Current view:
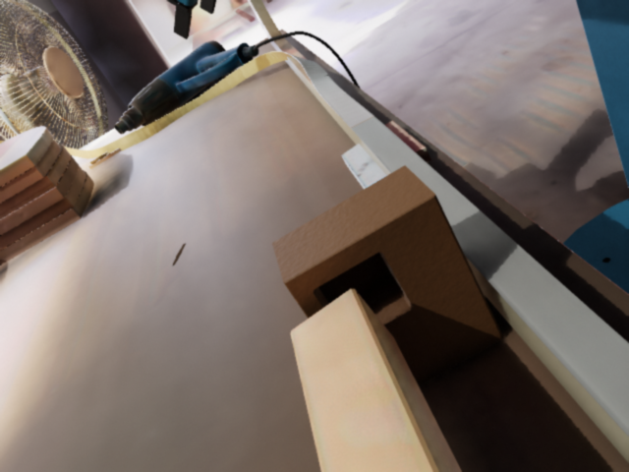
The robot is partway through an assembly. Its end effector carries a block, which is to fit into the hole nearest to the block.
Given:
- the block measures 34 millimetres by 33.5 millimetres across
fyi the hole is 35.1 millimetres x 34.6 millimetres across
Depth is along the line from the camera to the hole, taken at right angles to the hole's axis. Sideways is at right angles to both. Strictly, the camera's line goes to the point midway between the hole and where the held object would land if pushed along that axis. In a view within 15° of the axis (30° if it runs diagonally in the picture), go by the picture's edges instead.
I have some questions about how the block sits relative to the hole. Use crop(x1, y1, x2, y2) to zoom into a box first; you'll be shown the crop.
crop(180, 162, 490, 472)
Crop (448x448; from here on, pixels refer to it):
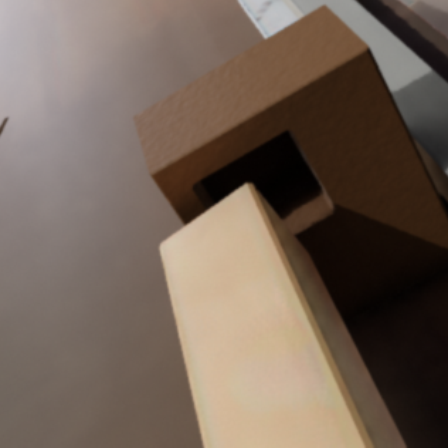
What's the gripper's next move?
Turn the block 7 deg clockwise, as seen from its rear end. Shift the block 15 mm right and 5 mm towards the camera. Then guide it straight in.
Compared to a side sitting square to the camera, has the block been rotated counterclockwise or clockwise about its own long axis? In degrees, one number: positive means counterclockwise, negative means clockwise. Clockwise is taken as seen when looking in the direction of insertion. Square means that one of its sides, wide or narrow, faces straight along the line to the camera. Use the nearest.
17
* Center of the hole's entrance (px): [265, 198]
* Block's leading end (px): [234, 249]
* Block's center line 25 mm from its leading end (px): [253, 299]
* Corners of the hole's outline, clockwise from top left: [190, 186], [290, 127], [337, 211], [242, 265]
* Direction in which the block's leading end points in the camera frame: [-0.16, -0.40, 0.90]
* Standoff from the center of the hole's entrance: 10 mm
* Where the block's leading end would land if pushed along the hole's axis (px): [227, 232]
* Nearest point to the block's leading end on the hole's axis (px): [274, 215]
